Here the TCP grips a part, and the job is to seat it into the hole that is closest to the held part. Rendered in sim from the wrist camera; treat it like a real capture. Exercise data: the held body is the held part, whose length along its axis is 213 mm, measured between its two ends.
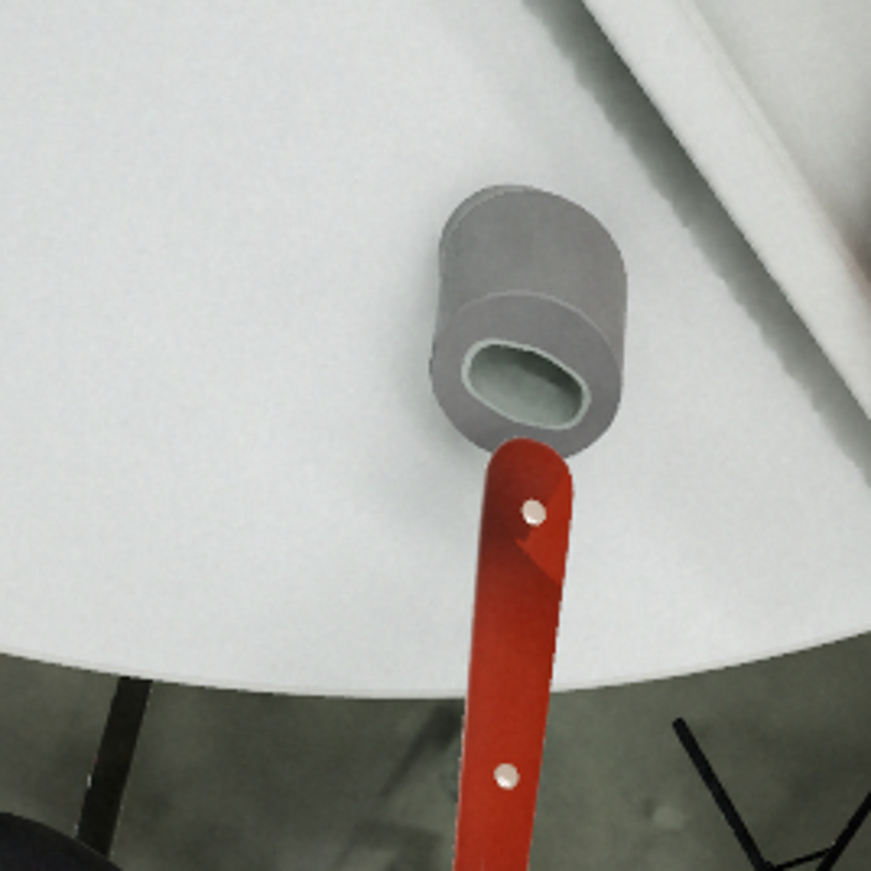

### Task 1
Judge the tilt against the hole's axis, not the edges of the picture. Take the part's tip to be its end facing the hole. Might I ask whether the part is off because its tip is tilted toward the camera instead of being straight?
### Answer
Yes
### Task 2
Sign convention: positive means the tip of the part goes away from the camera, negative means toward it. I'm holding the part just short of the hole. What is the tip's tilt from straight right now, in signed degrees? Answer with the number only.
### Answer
-14.3
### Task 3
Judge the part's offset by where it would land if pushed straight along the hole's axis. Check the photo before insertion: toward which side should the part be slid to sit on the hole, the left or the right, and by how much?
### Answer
The left, 2.4 mm
